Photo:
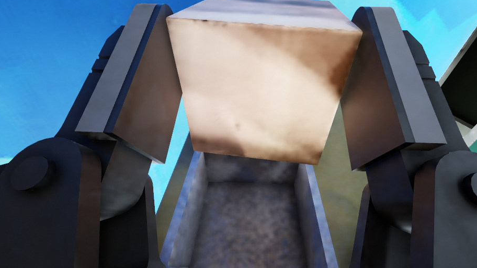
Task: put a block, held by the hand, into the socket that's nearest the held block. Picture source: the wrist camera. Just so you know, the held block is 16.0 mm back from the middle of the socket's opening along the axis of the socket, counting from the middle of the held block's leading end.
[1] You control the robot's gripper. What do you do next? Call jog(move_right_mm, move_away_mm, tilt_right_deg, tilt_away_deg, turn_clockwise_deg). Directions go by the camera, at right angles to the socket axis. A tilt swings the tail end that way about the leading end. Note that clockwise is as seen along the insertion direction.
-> jog(-2.7, -29.8, 0, -1, -6)
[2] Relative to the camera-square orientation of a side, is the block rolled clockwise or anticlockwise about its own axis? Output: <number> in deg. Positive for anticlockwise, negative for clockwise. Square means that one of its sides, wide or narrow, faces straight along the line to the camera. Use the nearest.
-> -4
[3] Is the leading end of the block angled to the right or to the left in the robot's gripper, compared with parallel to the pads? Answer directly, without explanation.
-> left
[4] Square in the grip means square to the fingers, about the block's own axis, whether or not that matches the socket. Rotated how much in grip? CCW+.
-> -4°
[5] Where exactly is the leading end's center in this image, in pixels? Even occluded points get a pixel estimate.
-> [260, 120]
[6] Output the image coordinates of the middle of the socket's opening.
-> [250, 195]
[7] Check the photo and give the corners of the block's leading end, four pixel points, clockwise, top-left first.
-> [223, 90], [307, 98], [318, 166], [193, 151]
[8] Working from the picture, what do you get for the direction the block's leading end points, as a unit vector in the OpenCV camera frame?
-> [-0.04, 0.79, 0.61]
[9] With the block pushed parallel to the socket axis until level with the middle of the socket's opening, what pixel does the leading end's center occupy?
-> [259, 143]
